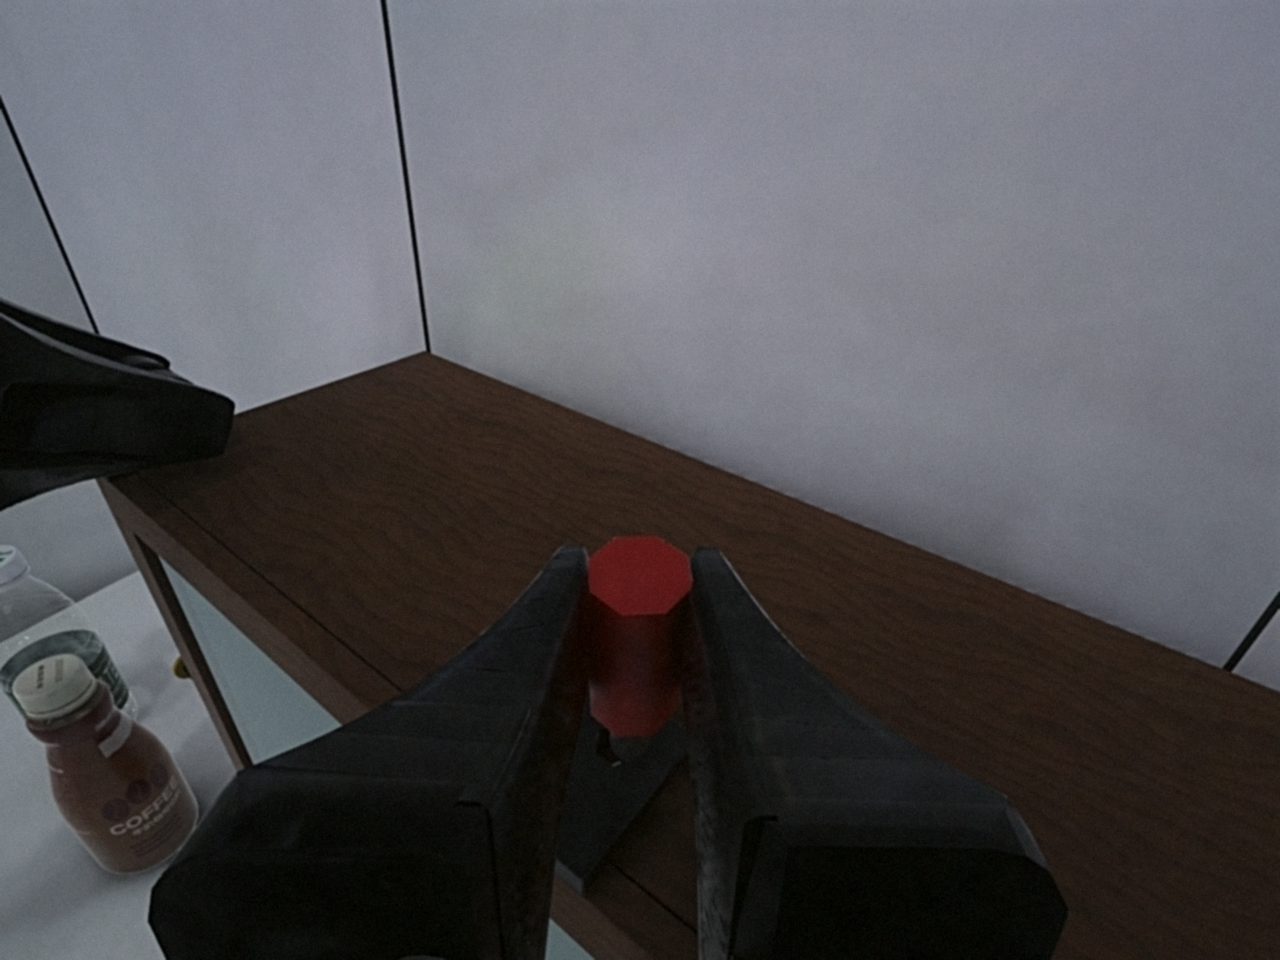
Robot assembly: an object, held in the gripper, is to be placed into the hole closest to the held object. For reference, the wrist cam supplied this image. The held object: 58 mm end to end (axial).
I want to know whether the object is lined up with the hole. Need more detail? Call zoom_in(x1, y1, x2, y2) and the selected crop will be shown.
zoom_in(520, 590, 760, 830)
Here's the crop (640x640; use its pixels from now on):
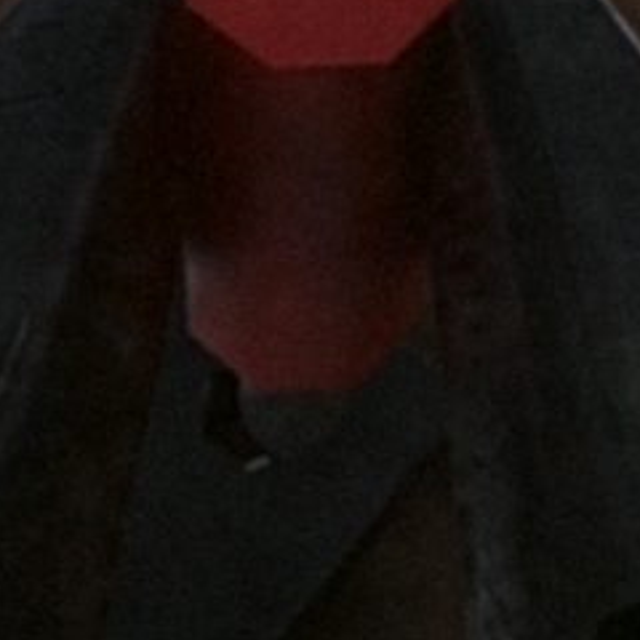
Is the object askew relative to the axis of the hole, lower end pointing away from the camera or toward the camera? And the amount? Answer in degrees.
away, 8 degrees
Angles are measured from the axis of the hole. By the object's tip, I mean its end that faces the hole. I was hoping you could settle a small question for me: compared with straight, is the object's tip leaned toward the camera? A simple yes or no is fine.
No
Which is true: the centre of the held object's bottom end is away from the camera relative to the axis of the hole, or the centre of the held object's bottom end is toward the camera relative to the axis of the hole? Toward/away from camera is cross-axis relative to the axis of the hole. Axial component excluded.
toward
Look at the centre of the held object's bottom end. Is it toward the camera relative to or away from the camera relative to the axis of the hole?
toward
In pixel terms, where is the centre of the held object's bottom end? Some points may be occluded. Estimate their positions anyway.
(290, 433)
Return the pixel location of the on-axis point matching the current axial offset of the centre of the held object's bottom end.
(260, 381)
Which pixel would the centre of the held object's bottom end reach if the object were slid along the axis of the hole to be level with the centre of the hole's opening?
(288, 462)
